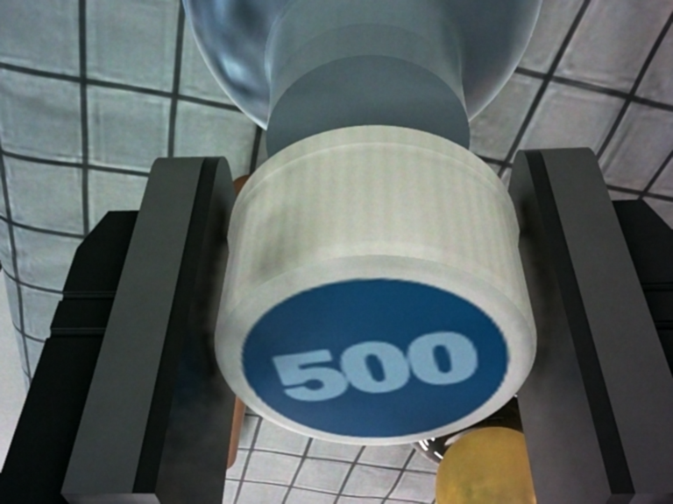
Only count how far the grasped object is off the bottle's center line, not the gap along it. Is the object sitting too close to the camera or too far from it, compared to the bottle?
Too far

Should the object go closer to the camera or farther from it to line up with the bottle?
Closer

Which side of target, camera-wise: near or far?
Far.
